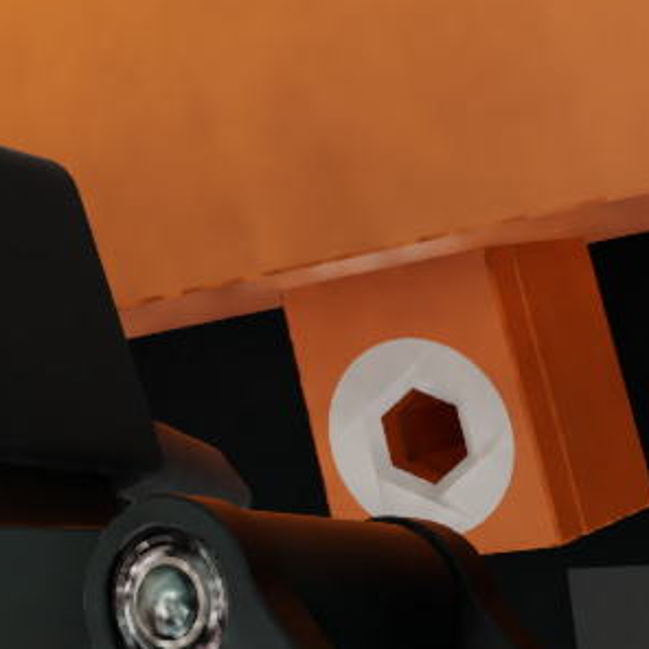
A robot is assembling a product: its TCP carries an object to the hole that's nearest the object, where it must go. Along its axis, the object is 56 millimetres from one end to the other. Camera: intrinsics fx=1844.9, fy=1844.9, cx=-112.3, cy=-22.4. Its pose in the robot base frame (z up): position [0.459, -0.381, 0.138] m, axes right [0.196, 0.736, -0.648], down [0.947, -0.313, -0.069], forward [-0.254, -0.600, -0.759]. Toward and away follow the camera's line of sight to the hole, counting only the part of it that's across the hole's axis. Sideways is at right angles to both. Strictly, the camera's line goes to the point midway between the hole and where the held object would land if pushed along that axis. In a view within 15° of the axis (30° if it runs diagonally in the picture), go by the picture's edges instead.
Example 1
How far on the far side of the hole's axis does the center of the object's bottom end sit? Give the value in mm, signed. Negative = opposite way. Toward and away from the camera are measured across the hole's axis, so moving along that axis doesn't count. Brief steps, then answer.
Leading end at [239, 503], hole at [418, 438]
Gap along the axis ≈ 30.6 mm
Pushed straight in, it lands at [441, 444]
Its miss has a component of 19.8 px to the near side
Scale that way ≈ 12.04 px/mm
Offset = 19.8 / 12.04 = 1.6 mm
Final answer: -1.6
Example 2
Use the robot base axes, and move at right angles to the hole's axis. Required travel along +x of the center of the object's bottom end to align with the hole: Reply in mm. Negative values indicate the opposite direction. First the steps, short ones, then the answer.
Move toward the bottom of the picture ≈ -0.9 mm, along [1.00, 0.09, 0.00]
Move to the far side ≈ 1.6 mm, along [0.09, -1.00, 0.00]
x: -0.9 × 1.0 + 1.6 × 0.09 = -0.8 mm
Final answer: -0.8
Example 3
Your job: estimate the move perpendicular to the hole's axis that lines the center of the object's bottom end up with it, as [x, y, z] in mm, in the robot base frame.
[-0.7, -1.7, 0.0]
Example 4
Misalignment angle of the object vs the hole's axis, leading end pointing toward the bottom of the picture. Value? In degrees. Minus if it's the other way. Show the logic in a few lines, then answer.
Leading end at [239, 503]
10 mm back along its center line: [134, 456]
If it were straight, that would be at [154, 528]
The difference has a component of 74.5 px toward the top of the picture
At about 17.43 px/mm, that's 74.5 / 17.43 = 4.3 mm
Its tail end leans asin(4.3 / 10) = 25° that way, so its leading end points toward the bottom of the picture
Final answer: 25
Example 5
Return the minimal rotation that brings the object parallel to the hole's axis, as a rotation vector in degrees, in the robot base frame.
[-5, 25, 0]
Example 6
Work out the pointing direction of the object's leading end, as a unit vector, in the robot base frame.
[0.42, 0.09, -0.90]
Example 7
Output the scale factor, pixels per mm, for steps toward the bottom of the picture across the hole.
13.7
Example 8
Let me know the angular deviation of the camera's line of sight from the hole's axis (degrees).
26°
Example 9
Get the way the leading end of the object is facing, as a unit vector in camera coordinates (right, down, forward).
[0.73, 0.43, 0.52]
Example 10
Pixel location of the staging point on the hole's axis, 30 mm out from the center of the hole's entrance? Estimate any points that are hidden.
[218, 494]
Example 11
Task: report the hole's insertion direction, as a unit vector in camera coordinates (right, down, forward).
[0.65, 0.07, 0.76]
